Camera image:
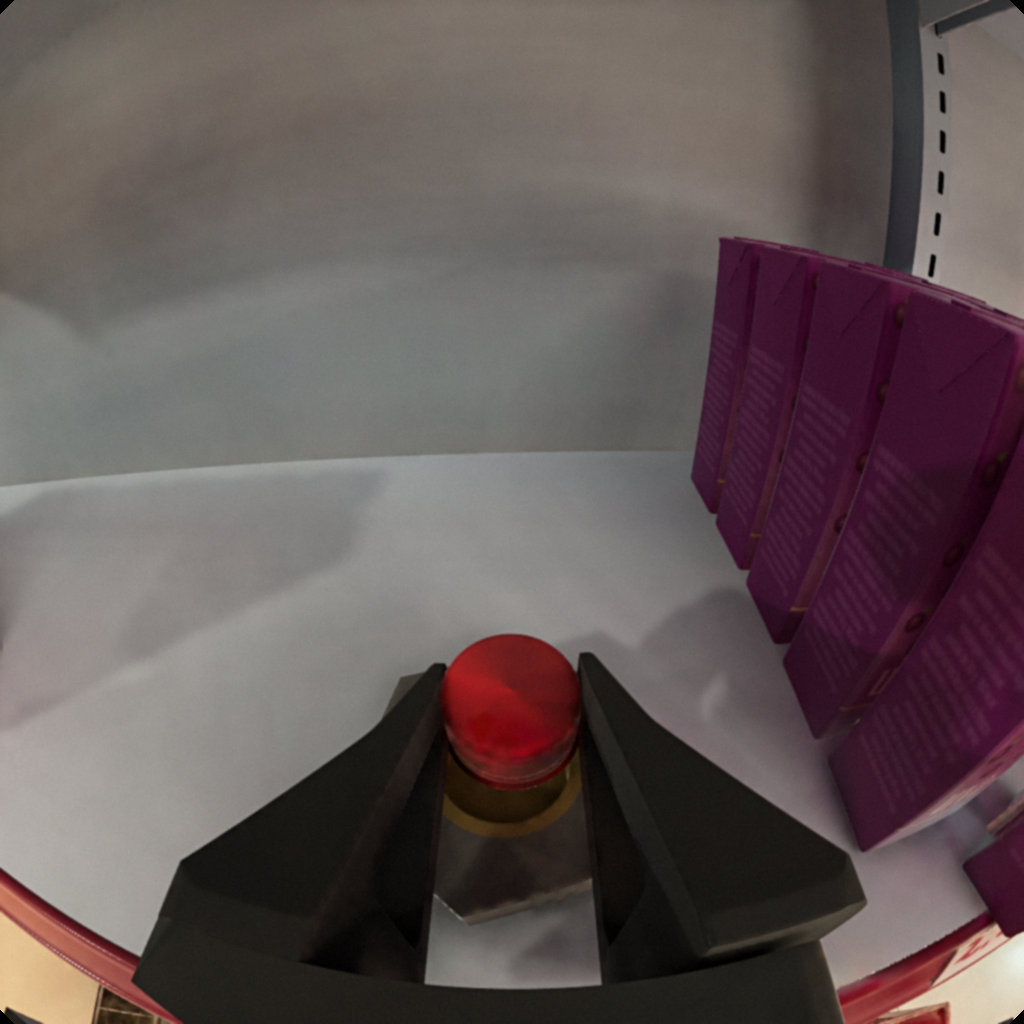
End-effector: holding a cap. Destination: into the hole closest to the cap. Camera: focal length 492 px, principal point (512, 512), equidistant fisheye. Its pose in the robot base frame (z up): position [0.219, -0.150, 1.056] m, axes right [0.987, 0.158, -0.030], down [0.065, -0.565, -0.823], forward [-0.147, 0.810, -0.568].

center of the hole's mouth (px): (503, 763)
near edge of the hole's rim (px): (508, 823)
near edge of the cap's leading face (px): (518, 791)
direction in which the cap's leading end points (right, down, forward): [0.02, 0.73, 0.69]
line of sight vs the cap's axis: 21.5°
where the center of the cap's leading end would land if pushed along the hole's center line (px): (514, 762)

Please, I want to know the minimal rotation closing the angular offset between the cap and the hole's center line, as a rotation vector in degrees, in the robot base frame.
[-9, -2, 0]

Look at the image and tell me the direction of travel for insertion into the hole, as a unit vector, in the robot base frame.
[0.00, 0.00, -1.00]

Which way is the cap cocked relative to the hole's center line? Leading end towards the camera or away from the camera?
away
